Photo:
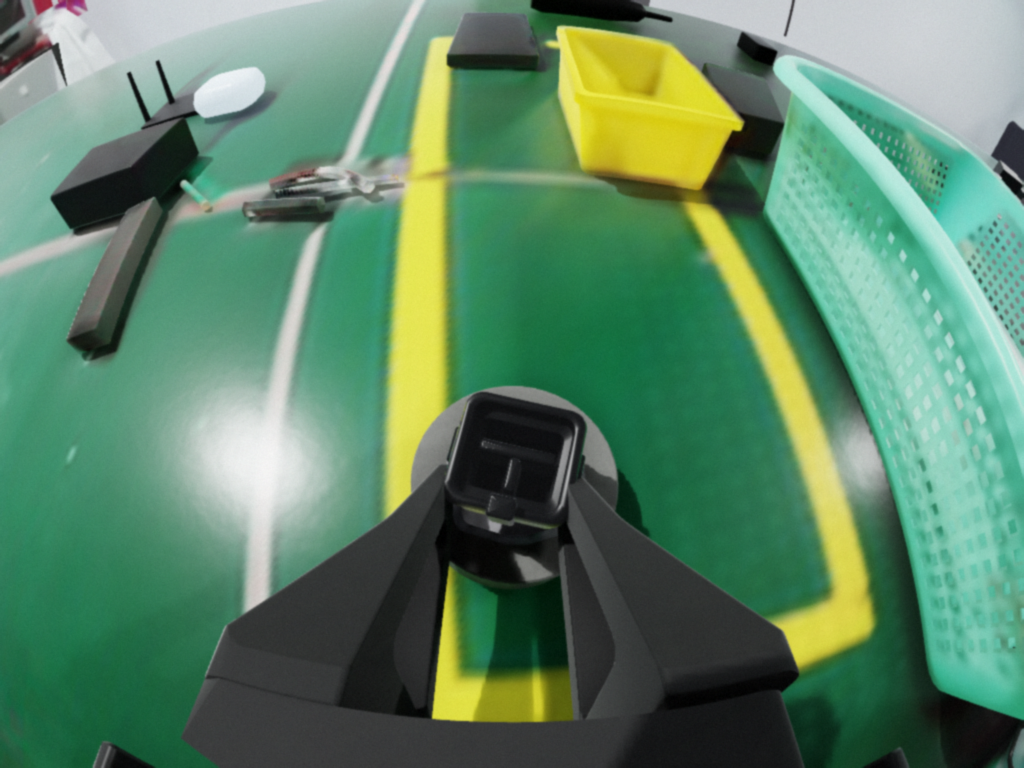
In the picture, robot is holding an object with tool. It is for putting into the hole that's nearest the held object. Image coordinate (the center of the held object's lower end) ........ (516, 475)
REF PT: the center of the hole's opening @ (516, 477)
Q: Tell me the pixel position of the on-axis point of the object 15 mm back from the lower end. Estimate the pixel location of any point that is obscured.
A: (516, 463)

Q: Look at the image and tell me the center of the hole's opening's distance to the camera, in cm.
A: 13.2 cm

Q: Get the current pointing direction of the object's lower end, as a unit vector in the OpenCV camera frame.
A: [0.02, 0.39, 0.92]

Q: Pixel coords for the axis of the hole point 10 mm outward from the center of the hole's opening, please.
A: (519, 466)

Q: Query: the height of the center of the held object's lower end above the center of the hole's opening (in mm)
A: 3.8

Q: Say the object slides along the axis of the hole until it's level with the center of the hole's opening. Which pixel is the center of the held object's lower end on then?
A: (515, 479)

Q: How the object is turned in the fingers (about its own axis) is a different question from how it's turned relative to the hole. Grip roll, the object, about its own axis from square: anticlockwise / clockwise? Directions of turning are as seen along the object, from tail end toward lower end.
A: clockwise

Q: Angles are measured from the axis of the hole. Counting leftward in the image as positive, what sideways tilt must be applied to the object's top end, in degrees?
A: -4°

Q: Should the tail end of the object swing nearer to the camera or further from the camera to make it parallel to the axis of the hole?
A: further

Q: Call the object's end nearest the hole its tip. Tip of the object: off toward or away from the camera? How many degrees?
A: Away, 7°
